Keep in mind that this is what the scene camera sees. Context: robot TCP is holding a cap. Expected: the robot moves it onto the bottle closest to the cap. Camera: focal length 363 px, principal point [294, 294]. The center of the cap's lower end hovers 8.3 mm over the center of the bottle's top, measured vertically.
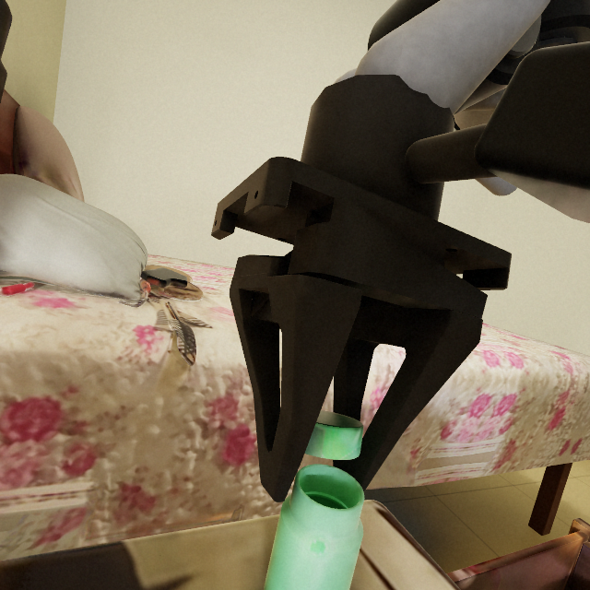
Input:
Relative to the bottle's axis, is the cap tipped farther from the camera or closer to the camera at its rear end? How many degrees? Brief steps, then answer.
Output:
Leading end at [320, 446]
10 mm back along its center line: [324, 419]
If it were straight, that would be at [325, 421]
The difference has a component of 3.0 px farther from the camera
At about 1.18 px/mm, that's 3.0 / 1.18 = 2.5 mm
Its rear end leans asin(2.5 / 10) = 14° that way, so its leading end points closer to the camera
So: Farther, 14°

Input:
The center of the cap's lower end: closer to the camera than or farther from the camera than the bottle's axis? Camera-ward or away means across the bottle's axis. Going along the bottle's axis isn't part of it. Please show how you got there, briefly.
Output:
Leading end at [320, 446], bottle at [329, 484]
Gap along the axis ≈ 8.3 mm
Pushed straight on, it lands at [315, 466]
Its miss has a component of 13.2 px farther from the camera
Scale that way ≈ 1.61 px/mm
Offset = 13.2 / 1.61 = 8.2 mm
So: Farther

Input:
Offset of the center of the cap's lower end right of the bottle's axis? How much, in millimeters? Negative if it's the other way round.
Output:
-6.4
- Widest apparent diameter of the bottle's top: 73 px
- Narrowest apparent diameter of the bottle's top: 43 px
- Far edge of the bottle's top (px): [333, 465]
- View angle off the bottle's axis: 57°
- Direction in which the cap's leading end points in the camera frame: [-0.17, 0.98, -0.14]
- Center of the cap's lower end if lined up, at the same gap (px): [334, 463]
